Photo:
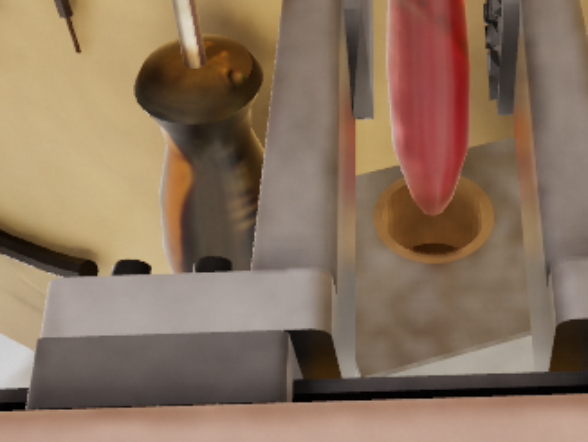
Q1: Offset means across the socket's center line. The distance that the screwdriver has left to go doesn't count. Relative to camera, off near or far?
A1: Near
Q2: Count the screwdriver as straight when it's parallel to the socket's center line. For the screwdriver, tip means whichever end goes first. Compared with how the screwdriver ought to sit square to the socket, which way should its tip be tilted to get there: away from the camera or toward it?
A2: Away from the camera
